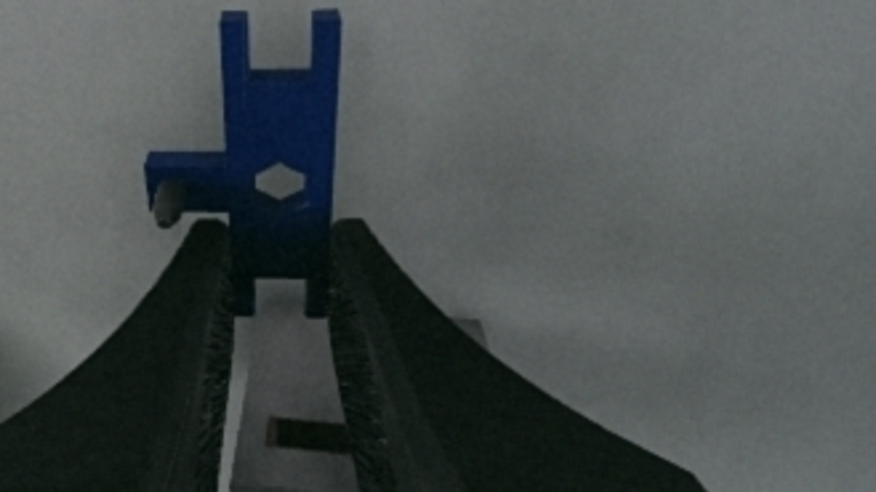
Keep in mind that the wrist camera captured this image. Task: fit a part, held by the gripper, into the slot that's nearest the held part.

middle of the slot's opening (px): (326, 436)
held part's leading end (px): (279, 308)
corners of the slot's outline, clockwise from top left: (276, 418), (377, 428), (380, 456), (273, 445)
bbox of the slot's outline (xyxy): [273, 418, 380, 456]
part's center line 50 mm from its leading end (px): (280, 83)
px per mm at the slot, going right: 5.4
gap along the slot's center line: 20 mm
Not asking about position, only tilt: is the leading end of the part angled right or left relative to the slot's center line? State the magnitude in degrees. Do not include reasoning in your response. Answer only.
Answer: 0 deg
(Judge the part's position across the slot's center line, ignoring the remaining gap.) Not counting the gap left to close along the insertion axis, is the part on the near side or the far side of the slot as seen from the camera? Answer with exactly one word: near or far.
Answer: far
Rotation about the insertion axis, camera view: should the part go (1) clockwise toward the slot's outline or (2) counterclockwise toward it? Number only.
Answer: 1
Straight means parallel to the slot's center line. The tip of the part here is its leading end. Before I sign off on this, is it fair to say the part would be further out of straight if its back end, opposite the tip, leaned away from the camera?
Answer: No
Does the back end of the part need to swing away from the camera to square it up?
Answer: Yes
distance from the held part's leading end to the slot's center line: 15 mm
